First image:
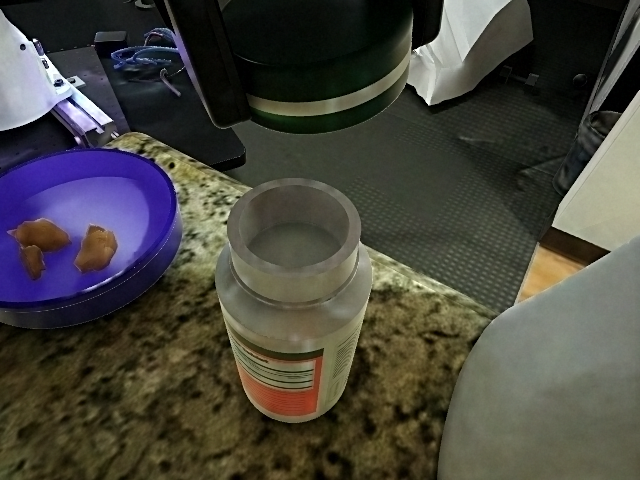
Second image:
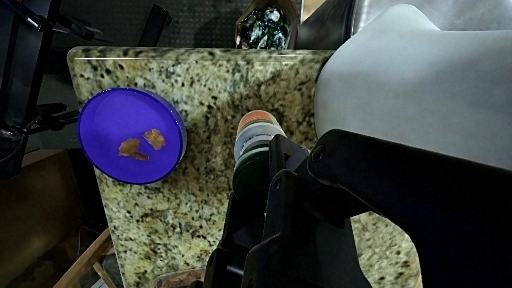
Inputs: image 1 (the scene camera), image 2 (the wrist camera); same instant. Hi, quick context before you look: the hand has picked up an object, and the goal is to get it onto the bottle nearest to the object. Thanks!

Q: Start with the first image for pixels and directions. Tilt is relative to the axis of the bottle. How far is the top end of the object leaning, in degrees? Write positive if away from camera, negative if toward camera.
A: -6.5°

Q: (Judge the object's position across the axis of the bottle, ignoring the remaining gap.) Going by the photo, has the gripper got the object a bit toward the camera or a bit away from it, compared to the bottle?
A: A bit away from the camera, 9 mm.

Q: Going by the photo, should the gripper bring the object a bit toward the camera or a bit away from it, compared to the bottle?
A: A bit toward the camera, 9 mm.

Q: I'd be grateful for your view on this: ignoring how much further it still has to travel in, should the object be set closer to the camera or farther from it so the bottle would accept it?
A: closer

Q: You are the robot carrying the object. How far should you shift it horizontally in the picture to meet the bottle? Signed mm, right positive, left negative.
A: -5 mm

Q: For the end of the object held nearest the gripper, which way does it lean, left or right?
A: left
